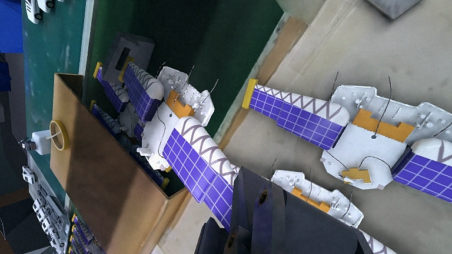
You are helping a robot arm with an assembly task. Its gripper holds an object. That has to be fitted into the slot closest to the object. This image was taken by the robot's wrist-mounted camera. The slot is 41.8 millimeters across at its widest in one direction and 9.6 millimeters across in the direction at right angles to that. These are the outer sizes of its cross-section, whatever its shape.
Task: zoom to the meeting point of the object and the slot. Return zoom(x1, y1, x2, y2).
zoom(80, 10, 210, 140)
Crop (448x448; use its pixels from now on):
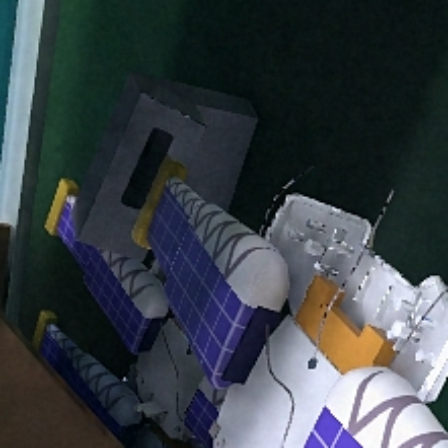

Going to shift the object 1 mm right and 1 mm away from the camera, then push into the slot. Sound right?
Not yet. Swing the object's rear end 7 degrees left and 3 degrees away from the camera, pivoting on its leading end. Then make that move, and push it straight in.

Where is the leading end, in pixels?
(156, 199)

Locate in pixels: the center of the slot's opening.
(146, 170)

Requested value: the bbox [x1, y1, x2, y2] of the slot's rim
[119, 125, 175, 211]

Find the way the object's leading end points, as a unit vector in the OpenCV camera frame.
[-0.60, -0.54, 0.58]

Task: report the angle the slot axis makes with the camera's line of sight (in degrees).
23

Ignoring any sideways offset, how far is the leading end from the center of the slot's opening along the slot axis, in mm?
34 mm

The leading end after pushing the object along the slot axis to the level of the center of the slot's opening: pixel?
(143, 168)
